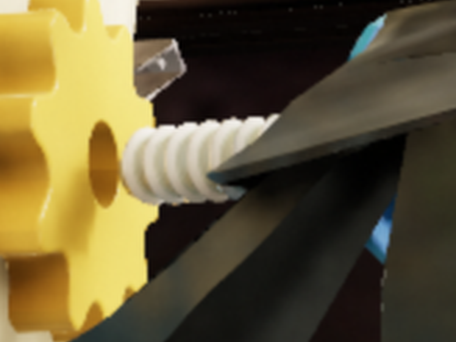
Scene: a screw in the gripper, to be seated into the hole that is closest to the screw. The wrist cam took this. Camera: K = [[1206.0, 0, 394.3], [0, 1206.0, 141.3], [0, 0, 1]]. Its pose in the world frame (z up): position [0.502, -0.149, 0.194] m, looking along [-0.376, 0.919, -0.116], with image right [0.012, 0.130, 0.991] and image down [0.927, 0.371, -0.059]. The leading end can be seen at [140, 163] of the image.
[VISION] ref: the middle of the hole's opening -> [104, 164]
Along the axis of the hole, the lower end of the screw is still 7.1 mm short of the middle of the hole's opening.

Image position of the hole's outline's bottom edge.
[107, 208]

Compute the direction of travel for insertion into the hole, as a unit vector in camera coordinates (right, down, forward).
[-0.99, 0.06, 0.12]

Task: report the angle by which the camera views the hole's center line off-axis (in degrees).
70°

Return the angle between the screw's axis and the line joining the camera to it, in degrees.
48°

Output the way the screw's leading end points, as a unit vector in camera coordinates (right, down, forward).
[-0.86, 0.07, 0.50]

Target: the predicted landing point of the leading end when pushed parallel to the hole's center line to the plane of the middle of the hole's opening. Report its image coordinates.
[95, 165]

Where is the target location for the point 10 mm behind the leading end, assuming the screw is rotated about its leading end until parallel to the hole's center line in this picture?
[205, 159]

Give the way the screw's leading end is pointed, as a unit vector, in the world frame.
[-0.14, 0.37, -0.92]

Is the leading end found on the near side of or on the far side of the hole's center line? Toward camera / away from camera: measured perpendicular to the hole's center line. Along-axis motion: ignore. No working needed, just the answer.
Near side

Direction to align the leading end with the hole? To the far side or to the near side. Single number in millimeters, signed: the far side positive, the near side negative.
4

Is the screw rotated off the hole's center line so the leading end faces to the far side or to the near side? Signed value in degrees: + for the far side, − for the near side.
23

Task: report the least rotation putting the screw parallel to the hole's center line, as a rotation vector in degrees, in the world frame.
[-22, -8, 0]

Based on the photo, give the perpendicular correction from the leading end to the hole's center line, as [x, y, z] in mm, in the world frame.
[-1.6, 3.6, 0.0]
